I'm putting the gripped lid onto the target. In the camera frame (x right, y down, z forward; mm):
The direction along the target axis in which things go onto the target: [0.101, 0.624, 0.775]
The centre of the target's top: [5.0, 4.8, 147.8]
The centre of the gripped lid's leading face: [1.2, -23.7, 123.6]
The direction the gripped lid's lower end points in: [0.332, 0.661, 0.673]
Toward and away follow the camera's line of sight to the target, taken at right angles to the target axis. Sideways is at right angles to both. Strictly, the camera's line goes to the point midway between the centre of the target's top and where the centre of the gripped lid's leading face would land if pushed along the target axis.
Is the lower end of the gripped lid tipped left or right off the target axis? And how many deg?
Right, 13°
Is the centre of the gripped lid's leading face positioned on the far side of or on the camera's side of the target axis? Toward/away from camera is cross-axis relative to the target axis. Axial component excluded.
Far side
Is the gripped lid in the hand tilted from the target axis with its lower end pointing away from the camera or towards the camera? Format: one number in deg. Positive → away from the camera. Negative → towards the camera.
-6
